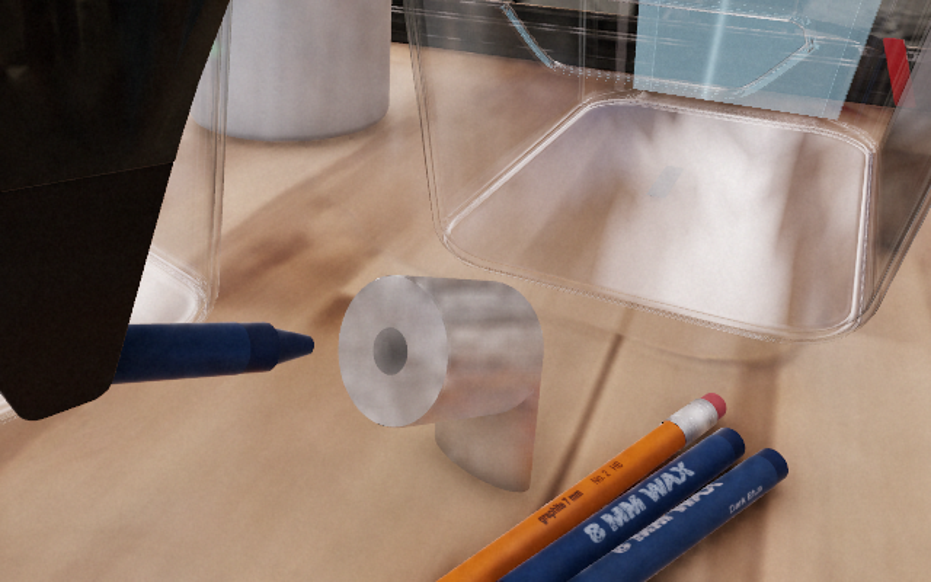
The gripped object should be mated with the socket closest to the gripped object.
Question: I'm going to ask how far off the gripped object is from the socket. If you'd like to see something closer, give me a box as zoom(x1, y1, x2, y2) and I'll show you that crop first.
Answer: zoom(150, 160, 470, 480)
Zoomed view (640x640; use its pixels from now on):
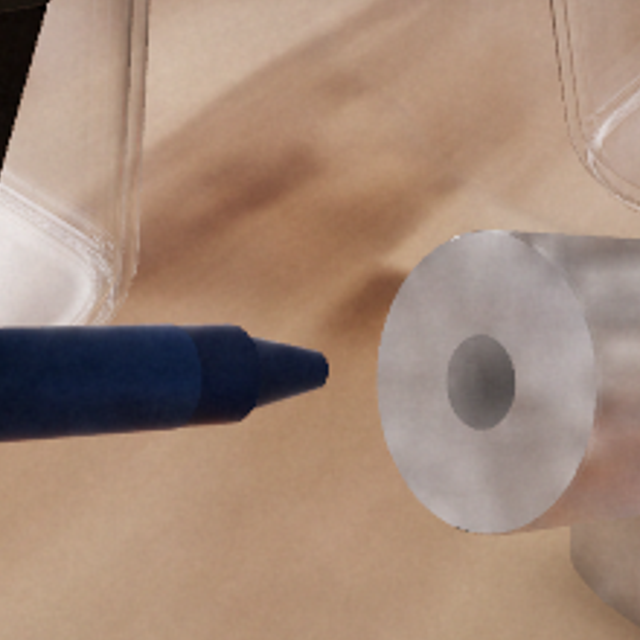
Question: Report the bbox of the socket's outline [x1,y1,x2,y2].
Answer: [446, 335, 515, 429]
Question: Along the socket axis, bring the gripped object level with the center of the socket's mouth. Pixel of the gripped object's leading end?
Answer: [481, 364]
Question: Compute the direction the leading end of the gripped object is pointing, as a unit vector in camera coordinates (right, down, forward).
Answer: [0.63, 0.01, 0.78]
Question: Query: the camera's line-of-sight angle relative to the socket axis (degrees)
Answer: 44
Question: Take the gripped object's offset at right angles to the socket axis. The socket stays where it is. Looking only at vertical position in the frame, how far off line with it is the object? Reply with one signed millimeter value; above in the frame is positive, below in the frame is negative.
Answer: +1.6 mm
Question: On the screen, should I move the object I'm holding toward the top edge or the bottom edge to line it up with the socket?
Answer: bottom
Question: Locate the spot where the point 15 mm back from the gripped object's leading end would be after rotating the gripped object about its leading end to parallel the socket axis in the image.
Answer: [171, 374]
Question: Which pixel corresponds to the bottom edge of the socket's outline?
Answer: [481, 430]
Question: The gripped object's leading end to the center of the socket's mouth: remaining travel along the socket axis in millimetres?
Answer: 19.8 mm
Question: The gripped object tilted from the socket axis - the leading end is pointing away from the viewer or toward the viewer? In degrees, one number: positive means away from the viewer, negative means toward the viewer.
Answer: -1
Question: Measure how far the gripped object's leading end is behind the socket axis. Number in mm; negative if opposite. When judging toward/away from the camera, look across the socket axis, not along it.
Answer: -0.2
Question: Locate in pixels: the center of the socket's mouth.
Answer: [480, 382]
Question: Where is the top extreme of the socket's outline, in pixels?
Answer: [478, 334]
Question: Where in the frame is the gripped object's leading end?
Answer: [319, 369]
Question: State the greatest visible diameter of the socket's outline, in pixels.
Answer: 95
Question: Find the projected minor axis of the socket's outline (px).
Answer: 69
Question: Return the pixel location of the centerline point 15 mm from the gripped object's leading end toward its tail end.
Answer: [169, 376]
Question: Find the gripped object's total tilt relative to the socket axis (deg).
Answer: 1
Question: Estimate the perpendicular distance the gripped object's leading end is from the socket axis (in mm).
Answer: 1.6
